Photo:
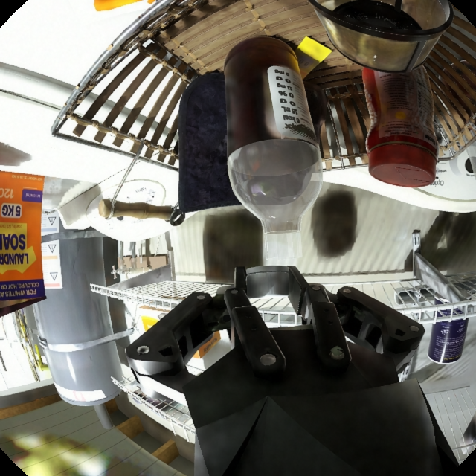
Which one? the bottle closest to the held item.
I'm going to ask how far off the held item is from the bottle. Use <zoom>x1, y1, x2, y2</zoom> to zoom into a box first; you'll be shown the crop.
<zoom>190, 220, 320, 350</zoom>
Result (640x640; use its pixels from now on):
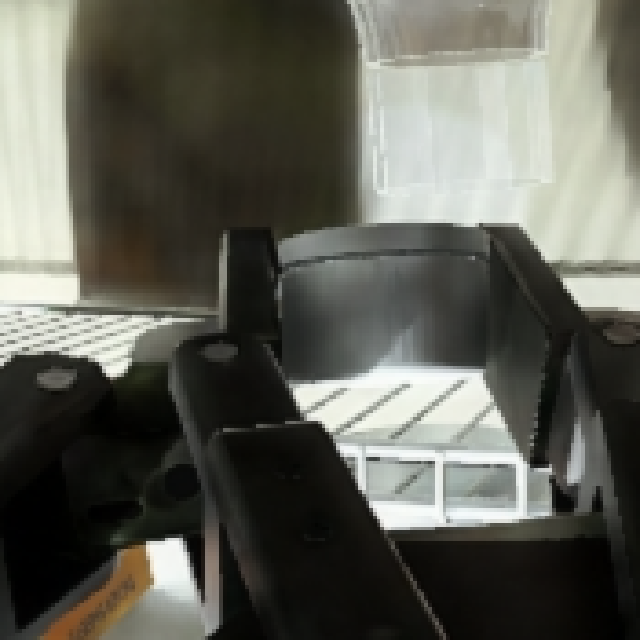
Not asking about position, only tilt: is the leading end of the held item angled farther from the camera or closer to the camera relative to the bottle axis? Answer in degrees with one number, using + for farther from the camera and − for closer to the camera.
15
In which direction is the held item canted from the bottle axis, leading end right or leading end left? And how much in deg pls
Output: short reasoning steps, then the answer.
Leading end at (382, 241)
20 mm back along its center line: (389, 377)
If it were straight, that would be at (389, 373)
The difference has a component of 1.0 px right
At about 6.83 px/mm, that's 1.0 / 6.83 = 0.1 mm
Its tail end leans asin(0.1 / 20) = 0° that way
Final answer: 0°
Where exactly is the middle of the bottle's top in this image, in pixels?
(462, 186)
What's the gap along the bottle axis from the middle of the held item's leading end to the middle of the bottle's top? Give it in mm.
7.4 mm
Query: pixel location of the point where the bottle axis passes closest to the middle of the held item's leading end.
(465, 238)
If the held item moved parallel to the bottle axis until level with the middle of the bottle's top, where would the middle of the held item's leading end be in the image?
(379, 190)
